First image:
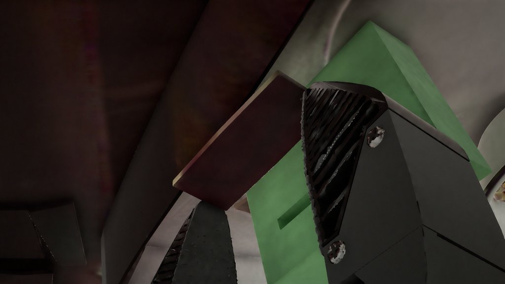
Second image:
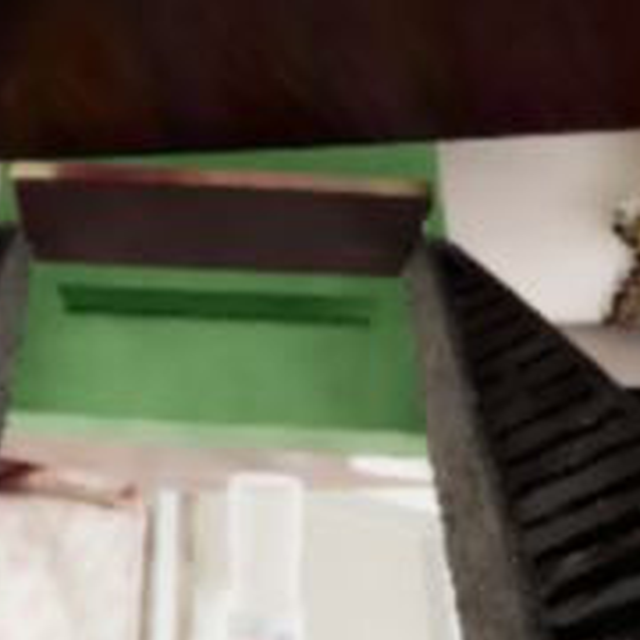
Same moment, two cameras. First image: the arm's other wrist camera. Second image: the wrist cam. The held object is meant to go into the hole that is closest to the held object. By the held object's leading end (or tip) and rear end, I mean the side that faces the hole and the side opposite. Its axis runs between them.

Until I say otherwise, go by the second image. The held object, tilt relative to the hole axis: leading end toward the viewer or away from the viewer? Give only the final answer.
toward
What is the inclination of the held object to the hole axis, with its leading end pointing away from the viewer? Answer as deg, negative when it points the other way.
-10
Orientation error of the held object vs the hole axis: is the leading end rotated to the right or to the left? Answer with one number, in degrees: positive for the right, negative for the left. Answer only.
-1
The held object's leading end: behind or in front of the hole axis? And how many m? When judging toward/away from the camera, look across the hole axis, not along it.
in front, 0.0023 m
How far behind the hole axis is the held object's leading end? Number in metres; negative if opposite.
-0.0023
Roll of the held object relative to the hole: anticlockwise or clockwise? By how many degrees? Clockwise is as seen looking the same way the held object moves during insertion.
clockwise, 1°
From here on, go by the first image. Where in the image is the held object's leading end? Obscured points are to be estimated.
[275, 163]
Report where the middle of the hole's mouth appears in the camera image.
[329, 180]
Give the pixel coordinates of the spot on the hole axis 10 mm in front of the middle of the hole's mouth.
[310, 172]
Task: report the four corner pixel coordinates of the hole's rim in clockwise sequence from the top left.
[277, 219], [386, 122], [392, 133], [280, 230]
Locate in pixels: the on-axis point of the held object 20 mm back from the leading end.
[229, 138]
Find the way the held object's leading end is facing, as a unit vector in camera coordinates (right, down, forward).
[0.79, 0.44, 0.43]
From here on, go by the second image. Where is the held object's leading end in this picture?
[213, 265]
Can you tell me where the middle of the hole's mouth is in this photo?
[214, 304]
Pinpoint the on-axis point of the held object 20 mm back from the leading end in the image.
[215, 193]
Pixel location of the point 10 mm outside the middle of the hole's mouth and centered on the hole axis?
[213, 288]
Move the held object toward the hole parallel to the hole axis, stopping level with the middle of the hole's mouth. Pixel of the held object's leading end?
[214, 316]
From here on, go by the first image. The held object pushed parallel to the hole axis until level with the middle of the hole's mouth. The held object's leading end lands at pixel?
[331, 184]
